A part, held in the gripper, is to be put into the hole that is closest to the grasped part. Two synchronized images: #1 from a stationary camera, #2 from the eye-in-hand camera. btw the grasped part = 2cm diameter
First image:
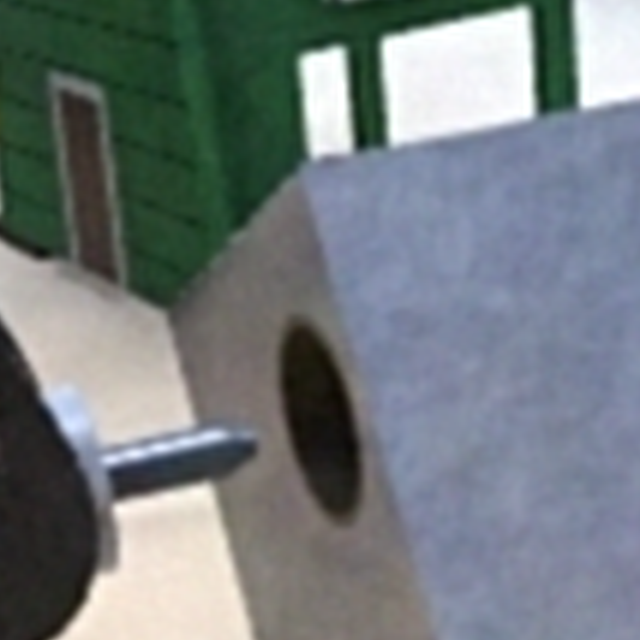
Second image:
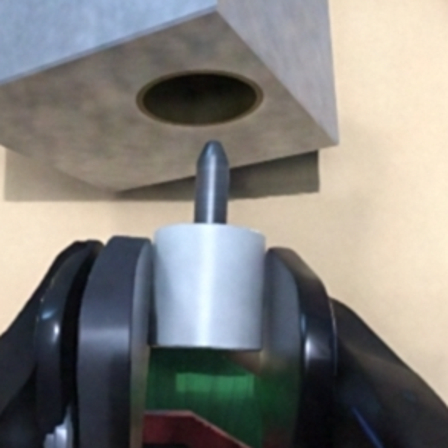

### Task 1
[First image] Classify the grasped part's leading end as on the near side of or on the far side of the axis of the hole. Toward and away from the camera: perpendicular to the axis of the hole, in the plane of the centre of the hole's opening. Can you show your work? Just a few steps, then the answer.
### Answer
The first image: leading end at x=255, y=444, hole at x=318, y=421
The second image: leading end at x=213, y=142, hole at x=199, y=101
Let g be the gap along the axis, d the offset away from the first image's camera, and s the offset downward in the first image
s ≈ 0.9 mm
In the first image it looks 7.0 mm out along the axis: 0.94 g + 0.33 d = 7.0
In the second image it looks 2.4 mm across the axis (right is positive): -0.94 d + 0.35 s = 2.4
Solving: g = 8.2 mm, d = -2.2 mm
=> near side
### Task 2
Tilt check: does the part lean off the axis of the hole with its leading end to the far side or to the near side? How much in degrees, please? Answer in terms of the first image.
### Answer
near side, 5°
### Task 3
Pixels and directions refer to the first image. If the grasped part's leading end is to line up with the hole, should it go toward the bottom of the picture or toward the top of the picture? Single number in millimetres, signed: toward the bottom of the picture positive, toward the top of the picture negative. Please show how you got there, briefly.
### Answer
Leading end at x=255, y=444, hole at x=318, y=421
Gap along the axis ≈ 8.2 mm
Pushed straight in, it lands at x=327, y=428
Its miss has a component of 8.4 px toward the bottom of the picture
Scale that way ≈ 9.38 px/mm
Offset = 8.4 / 9.38 = 0.9 mm
=> -0.9
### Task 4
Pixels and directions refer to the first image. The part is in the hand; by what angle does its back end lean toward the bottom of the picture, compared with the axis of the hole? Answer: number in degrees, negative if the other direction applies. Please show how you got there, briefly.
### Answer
Leading end at x=255, y=444
10 mm back along its center line: x=163, y=464
If it were straight, that would be at x=164, y=463
The difference has a component of 0.2 px toward the bottom of the picture
At about 9.55 px/mm, that's 0.2 / 9.55 = 0.0 mm
Its back end leans asin(0.0 / 10) = 0° that way
=> 0
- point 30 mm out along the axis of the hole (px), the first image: x=50, y=480
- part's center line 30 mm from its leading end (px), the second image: x=206, y=305
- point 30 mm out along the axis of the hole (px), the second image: x=204, y=259
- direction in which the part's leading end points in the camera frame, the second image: [0.05, -0.99, 0.16]
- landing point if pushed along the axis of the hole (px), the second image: x=212, y=100
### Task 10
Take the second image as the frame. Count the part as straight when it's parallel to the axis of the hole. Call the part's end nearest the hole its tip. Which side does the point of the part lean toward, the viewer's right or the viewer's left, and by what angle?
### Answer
The viewer's right, 5°
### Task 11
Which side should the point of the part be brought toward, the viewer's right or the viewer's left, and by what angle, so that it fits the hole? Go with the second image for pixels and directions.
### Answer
The viewer's left, 5°
